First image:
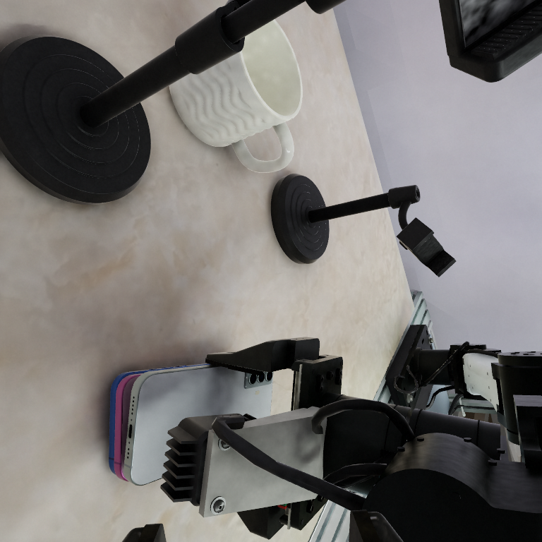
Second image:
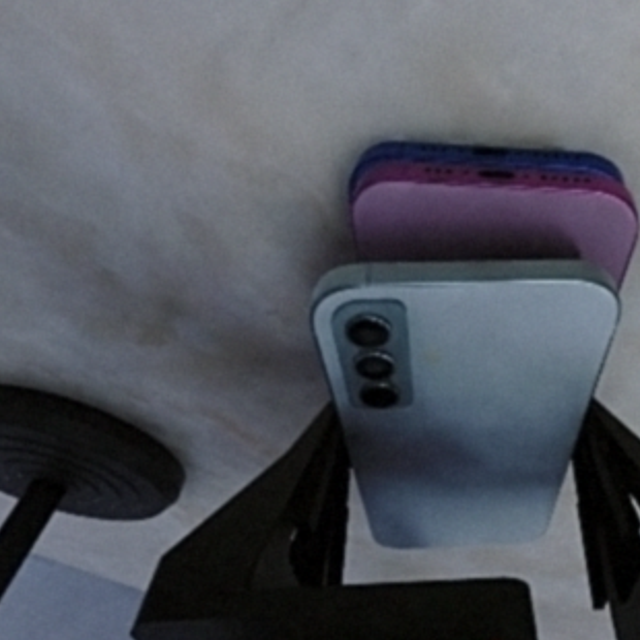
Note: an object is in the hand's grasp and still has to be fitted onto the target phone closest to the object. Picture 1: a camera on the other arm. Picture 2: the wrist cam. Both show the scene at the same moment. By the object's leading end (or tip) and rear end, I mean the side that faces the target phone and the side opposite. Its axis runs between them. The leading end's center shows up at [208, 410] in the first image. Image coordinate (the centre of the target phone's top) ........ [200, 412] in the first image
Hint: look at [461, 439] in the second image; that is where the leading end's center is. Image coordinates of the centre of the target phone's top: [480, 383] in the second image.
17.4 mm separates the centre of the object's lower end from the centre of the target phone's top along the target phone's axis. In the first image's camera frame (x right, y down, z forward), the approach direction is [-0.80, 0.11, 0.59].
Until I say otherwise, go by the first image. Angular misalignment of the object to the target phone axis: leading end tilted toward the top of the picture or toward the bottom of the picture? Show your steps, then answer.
Leading end at [208, 410]
10 mm back along its center line: [218, 413]
If it were straight, that would be at [218, 411]
The difference has a component of 1.8 px toward the bottom of the picture
At about 1.39 px/mm, that's 1.8 / 1.39 = 1.3 mm
Its rear end leans asin(1.3 / 10) = 7° that way, so its leading end points toward the top of the picture
Final answer: Up
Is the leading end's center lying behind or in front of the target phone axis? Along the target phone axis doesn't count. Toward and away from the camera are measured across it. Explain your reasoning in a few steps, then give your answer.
The first image: leading end at [208, 410], target phone at [200, 412]
The second image: leading end at [461, 439], target phone at [480, 383]
Let g be the gap along the axis, d the offset away from the first image's camera, and s the offset downward in the first image
s ≈ -2.5 mm
In the first image it looks 5.7 mm out along the axis: 0.7 g + 0.71 d = 5.7
In the second image it looks 18.8 mm out along the axis: 0.79 g - 0.6 d + 0.14 s = 18.8
Solving: g = 17.3 mm, d = -9.1 mm
Final answer: In front
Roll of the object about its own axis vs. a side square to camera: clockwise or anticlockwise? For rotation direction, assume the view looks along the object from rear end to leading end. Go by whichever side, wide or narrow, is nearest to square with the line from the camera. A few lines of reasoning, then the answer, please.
Across its leading end, its midline runs from [204, 457] to [212, 363]
Square to the camera, that would run from [193, 458] to [223, 365]
So it's rolled about 20° anticlockwise
Final answer: Anticlockwise
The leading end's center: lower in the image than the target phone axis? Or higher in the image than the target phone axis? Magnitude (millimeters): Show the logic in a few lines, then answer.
Leading end at [208, 410], target phone at [200, 412]
Gap along the axis ≈ 17.4 mm
Pushed straight on, it lands at [193, 408]
Its miss has a component of 3.3 px toward the top of the picture
Scale that way ≈ 1.31 px/mm
Offset = 3.3 / 1.31 = 2.5 mm
Final answer: Higher, 2.5 mm
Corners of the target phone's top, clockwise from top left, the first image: [121, 376], [256, 361], [258, 438], [119, 488]
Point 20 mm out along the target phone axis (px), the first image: [218, 414]
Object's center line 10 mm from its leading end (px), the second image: [463, 465]
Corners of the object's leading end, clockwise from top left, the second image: [302, 261], [626, 255], [540, 526], [376, 533]
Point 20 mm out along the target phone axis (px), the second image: [476, 433]
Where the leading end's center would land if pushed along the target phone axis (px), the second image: [465, 396]
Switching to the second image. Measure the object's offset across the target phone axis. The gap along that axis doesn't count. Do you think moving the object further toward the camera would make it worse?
No
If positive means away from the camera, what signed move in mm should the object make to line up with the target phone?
-8.4 mm
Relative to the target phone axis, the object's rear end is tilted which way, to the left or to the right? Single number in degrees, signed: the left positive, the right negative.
-8
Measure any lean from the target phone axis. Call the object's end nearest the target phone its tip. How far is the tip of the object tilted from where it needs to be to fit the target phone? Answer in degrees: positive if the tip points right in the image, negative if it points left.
-8°
